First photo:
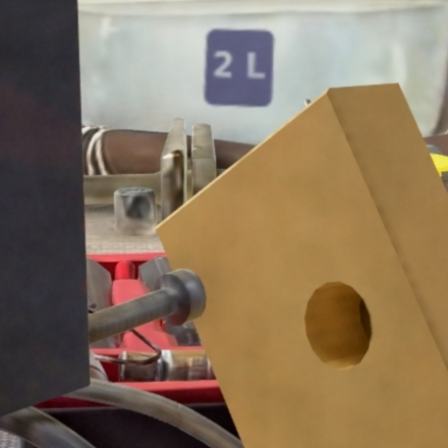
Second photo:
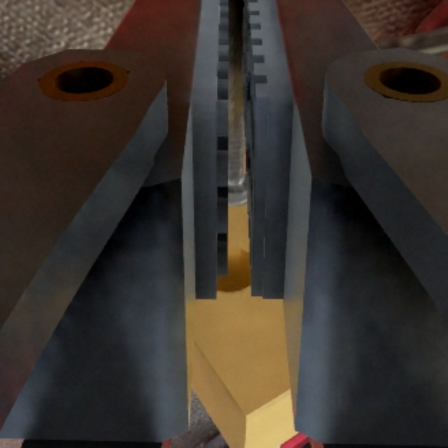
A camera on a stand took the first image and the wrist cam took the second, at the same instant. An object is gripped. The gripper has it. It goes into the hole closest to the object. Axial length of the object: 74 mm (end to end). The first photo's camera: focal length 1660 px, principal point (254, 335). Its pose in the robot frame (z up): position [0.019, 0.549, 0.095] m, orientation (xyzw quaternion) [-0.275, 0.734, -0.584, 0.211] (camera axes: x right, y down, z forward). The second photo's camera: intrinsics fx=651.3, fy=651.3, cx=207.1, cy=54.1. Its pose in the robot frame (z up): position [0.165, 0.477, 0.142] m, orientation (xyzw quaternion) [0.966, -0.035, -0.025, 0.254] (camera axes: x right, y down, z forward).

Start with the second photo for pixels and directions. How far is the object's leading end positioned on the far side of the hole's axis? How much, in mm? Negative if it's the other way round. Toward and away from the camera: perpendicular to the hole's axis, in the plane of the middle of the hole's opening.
-8
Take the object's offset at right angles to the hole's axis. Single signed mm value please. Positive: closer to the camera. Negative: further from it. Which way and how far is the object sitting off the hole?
8
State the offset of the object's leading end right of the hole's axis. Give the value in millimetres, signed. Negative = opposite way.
+1
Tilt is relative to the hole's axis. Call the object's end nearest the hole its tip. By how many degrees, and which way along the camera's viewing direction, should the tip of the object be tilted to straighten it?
7° away from the camera
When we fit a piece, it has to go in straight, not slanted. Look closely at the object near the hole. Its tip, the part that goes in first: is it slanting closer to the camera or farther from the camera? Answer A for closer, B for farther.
A
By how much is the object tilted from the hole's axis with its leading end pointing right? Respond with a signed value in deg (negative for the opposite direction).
+1
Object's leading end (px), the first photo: (192, 292)
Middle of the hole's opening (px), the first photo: (337, 325)
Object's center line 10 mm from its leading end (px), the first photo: (134, 313)
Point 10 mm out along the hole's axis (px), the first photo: (287, 336)
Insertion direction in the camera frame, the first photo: [0.72, -0.15, 0.68]
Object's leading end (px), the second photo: (233, 199)
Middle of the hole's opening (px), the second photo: (228, 268)
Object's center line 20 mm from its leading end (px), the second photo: (234, 100)
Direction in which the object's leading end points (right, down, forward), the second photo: [0.01, 0.93, 0.38]
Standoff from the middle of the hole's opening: 27 mm
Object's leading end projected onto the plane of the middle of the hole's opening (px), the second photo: (230, 301)
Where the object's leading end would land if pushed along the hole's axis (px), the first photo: (337, 265)
